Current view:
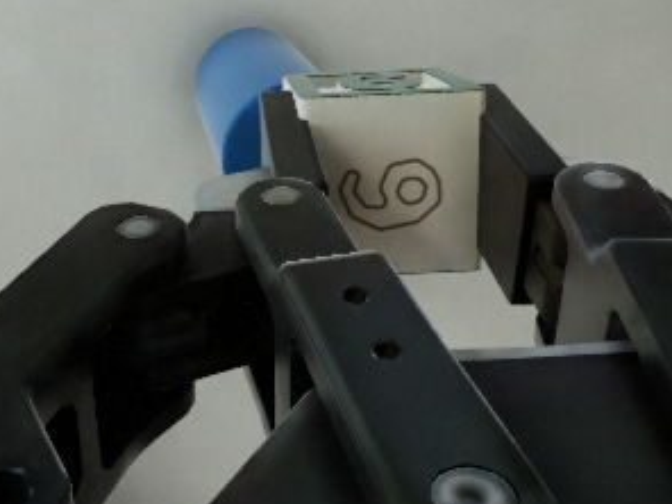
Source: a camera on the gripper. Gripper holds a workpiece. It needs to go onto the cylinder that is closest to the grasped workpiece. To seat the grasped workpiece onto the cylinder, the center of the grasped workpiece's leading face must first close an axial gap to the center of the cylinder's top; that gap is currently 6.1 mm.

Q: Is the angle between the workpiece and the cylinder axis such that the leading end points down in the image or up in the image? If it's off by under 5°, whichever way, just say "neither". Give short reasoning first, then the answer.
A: Leading end at (360, 149)
30 mm back along its center line: (393, 186)
If it were straight, that would be at (409, 206)
The difference has a component of 19.7 px up in the image
At about 5.82 px/mm, that's 19.7 / 5.82 = 3.4 mm
Its rear end leans asin(3.4 / 30) = 7° that way, so its leading end points down in the image
So: down

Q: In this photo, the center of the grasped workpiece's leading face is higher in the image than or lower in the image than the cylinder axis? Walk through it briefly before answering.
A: Leading end at (360, 149), cylinder at (294, 155)
Gap along the axis ≈ 6.1 mm
Pushed straight on, it lands at (352, 139)
Its miss has a component of 13.9 px up in the image
Scale that way ≈ 4.84 px/mm
Offset = 13.9 / 4.84 = 2.9 mm
So: higher

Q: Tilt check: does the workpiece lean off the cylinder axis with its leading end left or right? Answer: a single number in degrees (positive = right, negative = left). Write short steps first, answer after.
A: Leading end at (360, 149)
30 mm back along its center line: (393, 186)
If it were straight, that would be at (409, 206)
The difference has a component of 16.5 px left
At about 6.06 px/mm, that's 16.5 / 6.06 = 2.7 mm
Its rear end leans asin(2.7 / 30) = 5° that way, so its leading end points right
So: +5
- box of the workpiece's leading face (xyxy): [281, 67, 439, 228]
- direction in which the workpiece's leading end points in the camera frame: [-0.01, -0.23, 0.97]
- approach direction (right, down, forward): [-0.11, -0.33, 0.94]
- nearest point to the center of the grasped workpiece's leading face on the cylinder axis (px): (300, 165)
